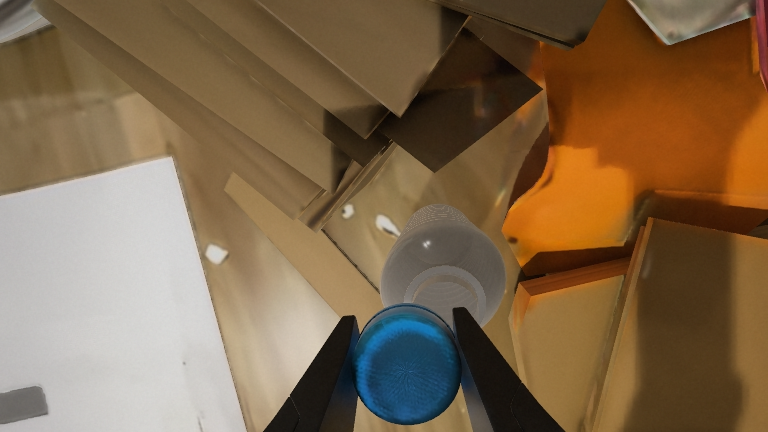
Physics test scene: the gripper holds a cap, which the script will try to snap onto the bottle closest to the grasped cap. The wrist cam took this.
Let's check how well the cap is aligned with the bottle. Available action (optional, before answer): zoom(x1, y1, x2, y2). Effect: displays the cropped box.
zoom(290, 202, 520, 432)
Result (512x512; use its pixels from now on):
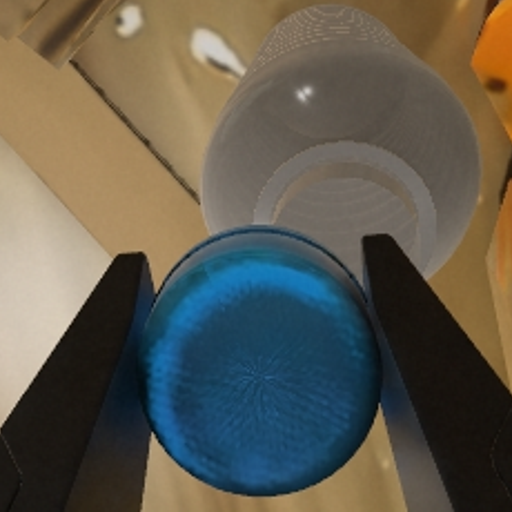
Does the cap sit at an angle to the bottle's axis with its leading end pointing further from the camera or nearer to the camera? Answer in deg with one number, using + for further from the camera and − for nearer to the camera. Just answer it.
9
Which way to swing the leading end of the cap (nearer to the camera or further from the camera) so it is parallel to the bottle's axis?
Nearer
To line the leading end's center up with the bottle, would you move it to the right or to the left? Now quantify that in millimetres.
14.1 mm right
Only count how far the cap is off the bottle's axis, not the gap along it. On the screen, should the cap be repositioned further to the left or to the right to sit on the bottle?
It should be repositioned further to the right.
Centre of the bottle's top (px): [345, 249]
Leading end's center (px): [261, 338]
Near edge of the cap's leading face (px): [251, 224]
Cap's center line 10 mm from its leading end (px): [260, 361]
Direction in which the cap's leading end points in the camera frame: [0.07, 0.03, 1.00]
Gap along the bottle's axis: 32.6 mm
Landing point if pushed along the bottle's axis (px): [263, 254]
